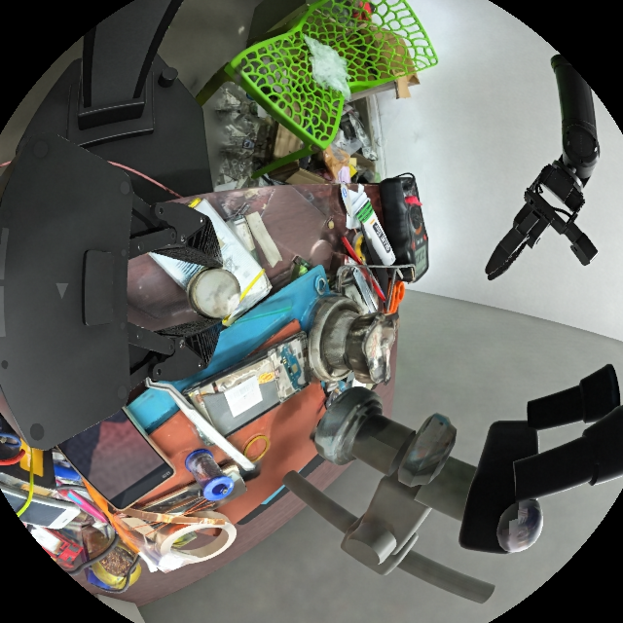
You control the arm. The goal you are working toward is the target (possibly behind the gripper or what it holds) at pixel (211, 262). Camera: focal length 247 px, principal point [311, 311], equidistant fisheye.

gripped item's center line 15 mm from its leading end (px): [216, 293]
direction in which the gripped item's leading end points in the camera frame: [-0.64, -0.06, 0.77]
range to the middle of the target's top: 22.1 cm
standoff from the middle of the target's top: 12 mm
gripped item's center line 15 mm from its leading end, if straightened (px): [217, 296]
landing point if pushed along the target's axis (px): [206, 291]

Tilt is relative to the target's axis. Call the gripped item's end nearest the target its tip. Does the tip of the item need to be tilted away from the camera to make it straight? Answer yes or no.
no

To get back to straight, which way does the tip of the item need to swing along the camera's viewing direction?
Toward the camera

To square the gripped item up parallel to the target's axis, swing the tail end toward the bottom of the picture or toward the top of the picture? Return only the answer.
down
